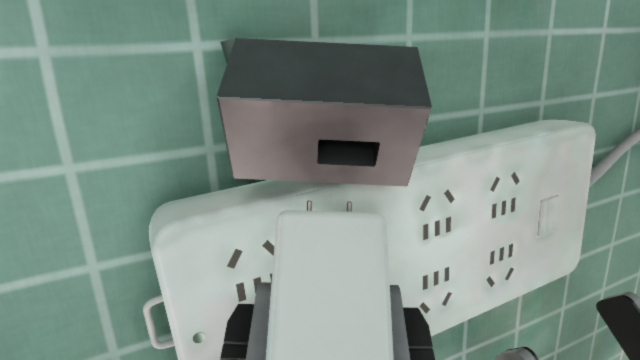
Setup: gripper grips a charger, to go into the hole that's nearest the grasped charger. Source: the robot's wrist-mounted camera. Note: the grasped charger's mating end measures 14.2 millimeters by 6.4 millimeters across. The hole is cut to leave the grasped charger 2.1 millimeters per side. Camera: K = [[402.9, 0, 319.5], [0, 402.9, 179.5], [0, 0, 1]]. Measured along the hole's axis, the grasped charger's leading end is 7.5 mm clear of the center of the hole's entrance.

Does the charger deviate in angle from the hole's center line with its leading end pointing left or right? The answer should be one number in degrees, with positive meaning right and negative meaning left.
0
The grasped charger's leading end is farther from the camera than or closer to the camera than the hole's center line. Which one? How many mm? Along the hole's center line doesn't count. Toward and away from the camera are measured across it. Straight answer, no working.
16 mm farther
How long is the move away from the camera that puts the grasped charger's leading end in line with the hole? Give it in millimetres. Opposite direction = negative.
-16
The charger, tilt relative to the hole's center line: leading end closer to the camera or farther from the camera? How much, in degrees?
15 degrees closer
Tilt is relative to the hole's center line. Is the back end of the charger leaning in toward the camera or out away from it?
away
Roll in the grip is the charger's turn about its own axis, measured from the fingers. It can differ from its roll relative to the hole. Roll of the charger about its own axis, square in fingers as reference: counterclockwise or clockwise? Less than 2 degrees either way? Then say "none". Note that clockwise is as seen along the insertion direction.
none
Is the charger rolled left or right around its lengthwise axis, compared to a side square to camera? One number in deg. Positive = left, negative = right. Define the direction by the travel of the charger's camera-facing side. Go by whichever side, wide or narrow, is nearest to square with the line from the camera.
-1
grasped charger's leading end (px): (329, 204)
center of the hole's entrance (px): (347, 153)
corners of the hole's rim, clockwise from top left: (318, 139), (380, 142), (375, 166), (317, 163)
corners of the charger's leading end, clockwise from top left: (307, 199), (351, 200), (350, 208), (307, 207)
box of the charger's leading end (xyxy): [307, 199, 351, 208]
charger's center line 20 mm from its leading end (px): (328, 265)
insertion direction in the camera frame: [0.03, -0.75, 0.66]
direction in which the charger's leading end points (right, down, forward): [0.02, -0.90, 0.44]
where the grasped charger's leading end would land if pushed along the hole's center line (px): (329, 186)
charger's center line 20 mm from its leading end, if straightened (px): (328, 258)
